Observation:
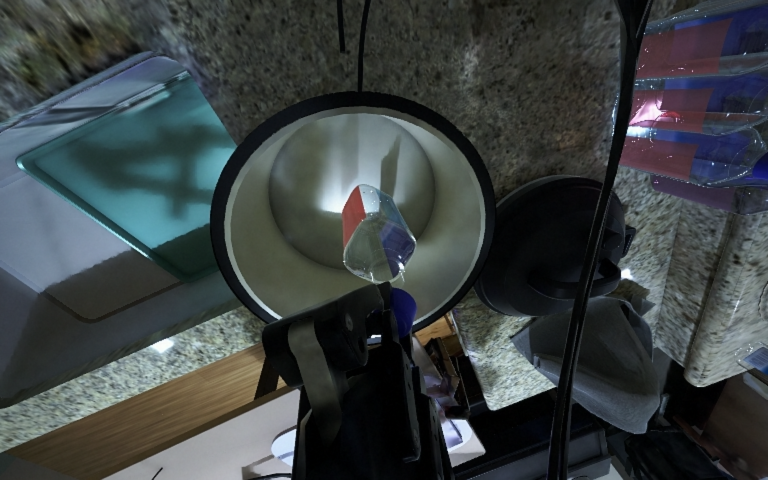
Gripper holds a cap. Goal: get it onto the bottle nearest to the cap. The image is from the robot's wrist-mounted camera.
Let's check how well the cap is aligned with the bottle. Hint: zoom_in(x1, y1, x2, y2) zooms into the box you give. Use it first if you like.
zoom_in(340, 260, 440, 360)
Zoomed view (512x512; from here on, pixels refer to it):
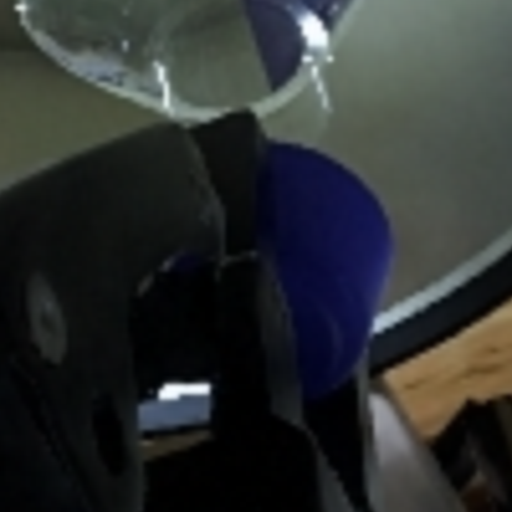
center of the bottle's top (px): (250, 117)
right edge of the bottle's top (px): (328, 95)
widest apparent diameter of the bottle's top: 162 px
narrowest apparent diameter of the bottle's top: 128 px
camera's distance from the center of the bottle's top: 21.6 cm
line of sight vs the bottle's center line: 38°
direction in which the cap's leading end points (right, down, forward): [0.27, -0.45, 0.85]
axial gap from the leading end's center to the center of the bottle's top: 25.7 mm
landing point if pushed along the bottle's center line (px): (251, 118)
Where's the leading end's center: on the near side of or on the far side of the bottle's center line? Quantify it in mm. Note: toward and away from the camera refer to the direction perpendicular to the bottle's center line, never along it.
0.2 mm to the far side
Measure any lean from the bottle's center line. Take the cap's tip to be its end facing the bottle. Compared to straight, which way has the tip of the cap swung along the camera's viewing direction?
Away from the camera
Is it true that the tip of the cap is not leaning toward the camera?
Yes
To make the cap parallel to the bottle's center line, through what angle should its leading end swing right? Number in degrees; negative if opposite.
-24
